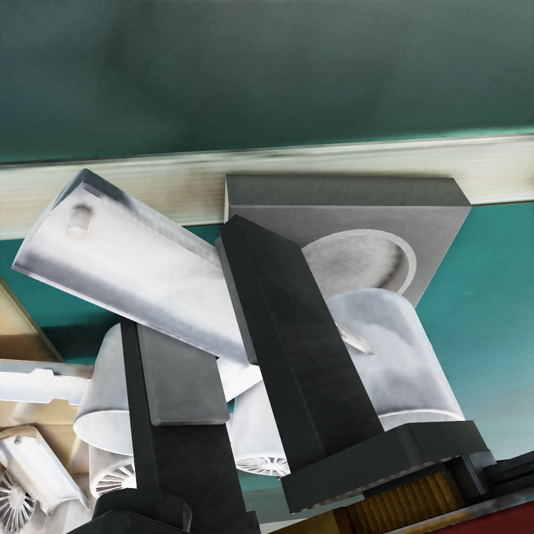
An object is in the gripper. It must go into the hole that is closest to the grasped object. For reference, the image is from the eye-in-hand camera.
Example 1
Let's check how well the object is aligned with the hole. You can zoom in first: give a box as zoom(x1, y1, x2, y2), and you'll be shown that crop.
zoom(150, 160, 470, 480)
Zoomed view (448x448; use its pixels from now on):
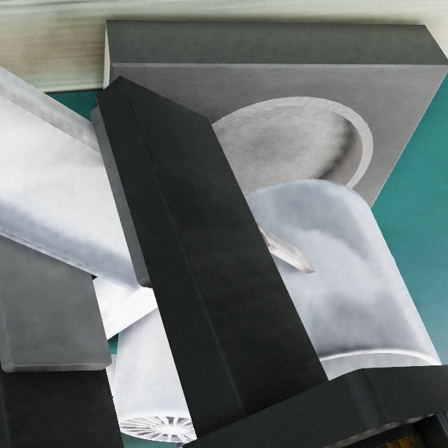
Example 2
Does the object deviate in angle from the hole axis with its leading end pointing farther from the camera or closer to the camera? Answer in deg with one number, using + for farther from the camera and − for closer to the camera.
0.8
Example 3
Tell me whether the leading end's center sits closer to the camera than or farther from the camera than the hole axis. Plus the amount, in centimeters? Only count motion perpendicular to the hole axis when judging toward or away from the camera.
farther, 0.36 cm
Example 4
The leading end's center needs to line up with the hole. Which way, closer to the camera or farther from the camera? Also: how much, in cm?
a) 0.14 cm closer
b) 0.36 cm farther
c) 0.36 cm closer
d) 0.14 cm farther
c
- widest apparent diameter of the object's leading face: 174 px
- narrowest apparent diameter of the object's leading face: 96 px
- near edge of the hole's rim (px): (256, 111)
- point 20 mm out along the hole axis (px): (289, 218)
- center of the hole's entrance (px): (274, 170)
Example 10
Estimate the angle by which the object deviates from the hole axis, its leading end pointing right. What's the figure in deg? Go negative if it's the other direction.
-0.2
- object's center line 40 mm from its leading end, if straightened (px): (318, 352)
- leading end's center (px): (282, 233)
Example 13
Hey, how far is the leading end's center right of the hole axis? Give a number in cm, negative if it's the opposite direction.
-0.33
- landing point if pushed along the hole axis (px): (266, 179)
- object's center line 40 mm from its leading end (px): (318, 351)
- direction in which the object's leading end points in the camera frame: [-0.12, -0.72, 0.68]
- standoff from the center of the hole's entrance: 2.24 cm
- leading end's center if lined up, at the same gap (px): (291, 224)
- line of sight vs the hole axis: 52.0°
